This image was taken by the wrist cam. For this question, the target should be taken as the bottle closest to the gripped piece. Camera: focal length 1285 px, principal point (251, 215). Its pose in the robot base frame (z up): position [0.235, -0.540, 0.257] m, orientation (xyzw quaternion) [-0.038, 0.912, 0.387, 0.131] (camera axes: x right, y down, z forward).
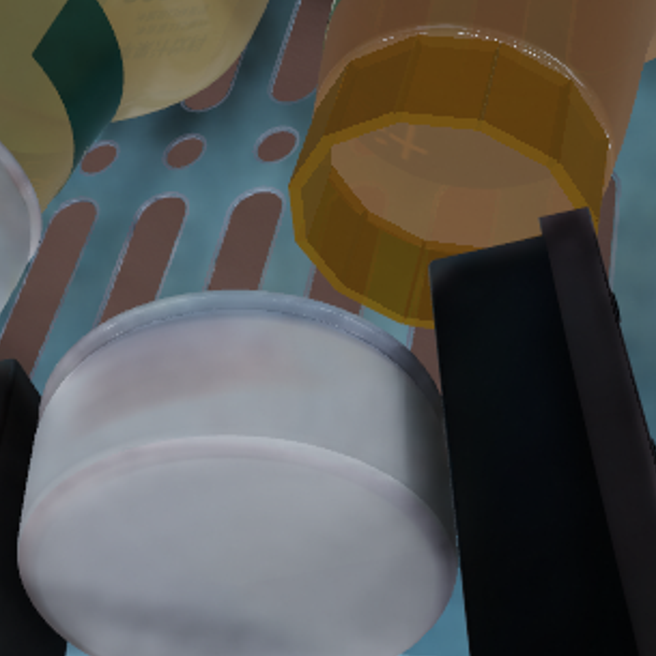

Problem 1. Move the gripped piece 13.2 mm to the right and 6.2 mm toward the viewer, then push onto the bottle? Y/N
No. Tilt the gripped piece's tail end 13° to the left and 8° away from the viewer, pivoting on its leading end. Then make that move, and push it straight on.
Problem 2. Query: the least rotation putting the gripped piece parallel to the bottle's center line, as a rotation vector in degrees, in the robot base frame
[-6, 14, 0]
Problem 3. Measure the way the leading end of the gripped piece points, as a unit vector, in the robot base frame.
[0.25, 0.10, -0.96]
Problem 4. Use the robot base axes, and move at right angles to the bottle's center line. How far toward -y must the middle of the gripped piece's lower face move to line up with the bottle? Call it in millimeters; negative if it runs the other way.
4.1
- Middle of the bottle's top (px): (438, 232)
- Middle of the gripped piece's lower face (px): (242, 433)
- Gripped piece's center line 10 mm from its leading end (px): (239, 518)
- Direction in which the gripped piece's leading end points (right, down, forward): [0.03, -0.65, 0.76]
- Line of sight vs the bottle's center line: 47°
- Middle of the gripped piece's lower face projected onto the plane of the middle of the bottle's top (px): (309, 235)
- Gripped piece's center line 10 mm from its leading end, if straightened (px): (212, 521)
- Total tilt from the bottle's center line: 15°
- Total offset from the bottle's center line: 14.6 mm
